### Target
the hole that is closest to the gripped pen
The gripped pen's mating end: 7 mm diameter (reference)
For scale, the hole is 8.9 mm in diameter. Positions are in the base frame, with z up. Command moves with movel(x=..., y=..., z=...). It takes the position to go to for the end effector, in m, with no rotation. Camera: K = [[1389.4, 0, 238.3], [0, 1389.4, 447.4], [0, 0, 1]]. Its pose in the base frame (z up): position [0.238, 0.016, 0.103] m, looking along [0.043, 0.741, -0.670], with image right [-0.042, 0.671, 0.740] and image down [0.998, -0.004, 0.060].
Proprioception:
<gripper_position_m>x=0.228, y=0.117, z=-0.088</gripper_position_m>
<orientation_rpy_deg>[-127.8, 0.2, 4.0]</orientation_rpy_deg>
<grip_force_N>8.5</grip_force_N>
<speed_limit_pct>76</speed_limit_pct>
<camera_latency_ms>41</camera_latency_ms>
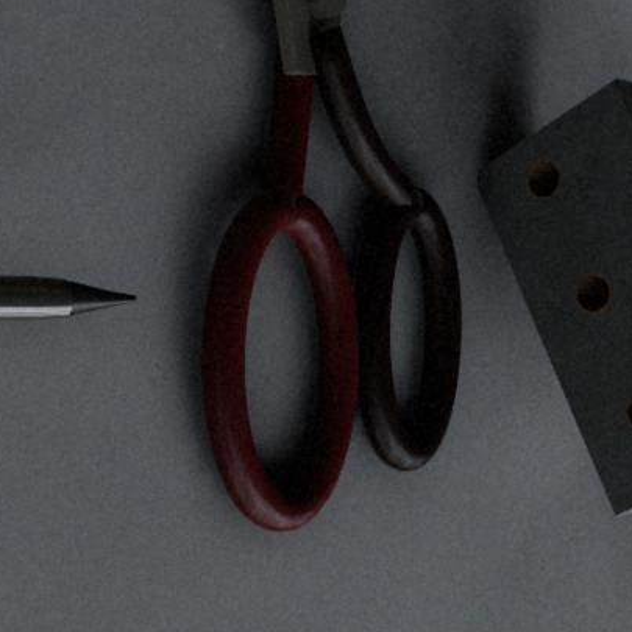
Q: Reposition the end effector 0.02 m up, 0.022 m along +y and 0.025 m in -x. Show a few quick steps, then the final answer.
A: Now at x=0.228, y=0.117, z=-0.088
Move by x=-0.025, y=0.022, z=0.020
x: 0.228 - 0.025 = 0.203
y: 0.117 + 0.022 = 0.139
z: -0.088 + 0.020 = -0.068
So: movel(x=0.203, y=0.139, z=-0.068)
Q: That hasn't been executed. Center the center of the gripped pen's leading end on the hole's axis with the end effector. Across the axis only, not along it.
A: movel(x=0.228, y=0.117, z=-0.085)
